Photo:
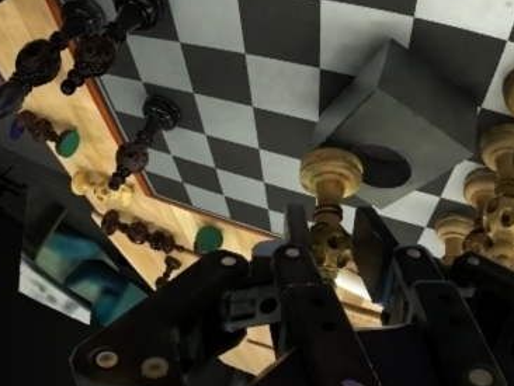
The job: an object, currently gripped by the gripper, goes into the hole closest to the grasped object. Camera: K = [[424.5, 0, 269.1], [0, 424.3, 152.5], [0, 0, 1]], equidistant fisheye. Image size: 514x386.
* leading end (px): (331, 166)
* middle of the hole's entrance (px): (377, 167)
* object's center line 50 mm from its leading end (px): (324, 267)
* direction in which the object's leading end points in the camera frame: [0.14, -0.77, 0.63]
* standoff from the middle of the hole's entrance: 6 mm
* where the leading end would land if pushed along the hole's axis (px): (335, 155)
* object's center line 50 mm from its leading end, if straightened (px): (294, 264)
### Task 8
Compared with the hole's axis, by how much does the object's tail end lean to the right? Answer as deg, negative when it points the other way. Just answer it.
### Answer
+13.3
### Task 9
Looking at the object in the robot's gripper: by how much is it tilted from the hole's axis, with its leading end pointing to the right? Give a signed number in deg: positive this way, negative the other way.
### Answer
-13.3
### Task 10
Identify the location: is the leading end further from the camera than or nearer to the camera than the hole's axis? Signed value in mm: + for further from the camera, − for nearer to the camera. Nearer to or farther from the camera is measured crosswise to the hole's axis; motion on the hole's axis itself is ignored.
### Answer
+1
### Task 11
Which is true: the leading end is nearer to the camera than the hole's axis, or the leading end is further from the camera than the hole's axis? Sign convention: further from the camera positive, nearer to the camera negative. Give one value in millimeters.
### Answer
+1
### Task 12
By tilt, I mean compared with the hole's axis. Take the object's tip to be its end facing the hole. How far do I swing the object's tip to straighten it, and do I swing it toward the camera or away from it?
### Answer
3.9°, toward the camera
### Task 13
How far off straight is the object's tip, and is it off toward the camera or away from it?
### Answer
3.9°, away from the camera
